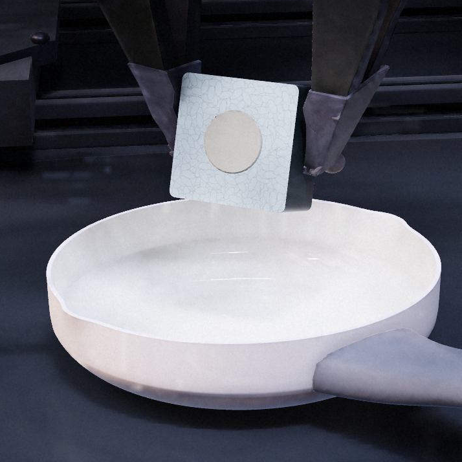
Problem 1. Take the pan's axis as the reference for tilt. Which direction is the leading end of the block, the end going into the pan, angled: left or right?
left
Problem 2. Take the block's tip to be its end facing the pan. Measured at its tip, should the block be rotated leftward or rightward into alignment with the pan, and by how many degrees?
Rightward, 7°
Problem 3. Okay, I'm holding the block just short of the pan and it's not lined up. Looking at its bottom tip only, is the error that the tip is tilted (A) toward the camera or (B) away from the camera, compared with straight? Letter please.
A
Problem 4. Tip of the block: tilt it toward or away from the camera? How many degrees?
Away, 16°
